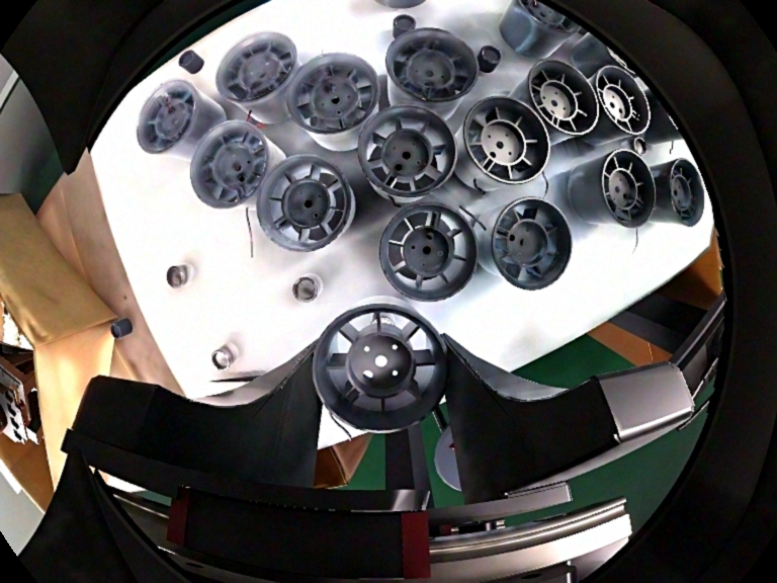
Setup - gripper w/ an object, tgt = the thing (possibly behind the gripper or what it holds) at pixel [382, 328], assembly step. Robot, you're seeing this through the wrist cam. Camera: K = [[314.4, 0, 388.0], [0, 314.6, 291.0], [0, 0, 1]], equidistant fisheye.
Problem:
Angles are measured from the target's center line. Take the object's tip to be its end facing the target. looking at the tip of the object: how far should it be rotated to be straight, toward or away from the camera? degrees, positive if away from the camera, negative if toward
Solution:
-6°
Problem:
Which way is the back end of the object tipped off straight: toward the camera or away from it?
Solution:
The back end is tipped toward the camera.
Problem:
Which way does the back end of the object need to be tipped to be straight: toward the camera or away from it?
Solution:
The back end needs to be tipped away from the camera.
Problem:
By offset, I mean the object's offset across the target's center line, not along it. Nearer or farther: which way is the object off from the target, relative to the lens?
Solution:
Nearer
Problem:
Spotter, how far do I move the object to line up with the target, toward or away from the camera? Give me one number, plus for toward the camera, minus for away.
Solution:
-5.8 mm
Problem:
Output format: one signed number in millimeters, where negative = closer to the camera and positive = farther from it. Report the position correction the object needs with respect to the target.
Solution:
5.8
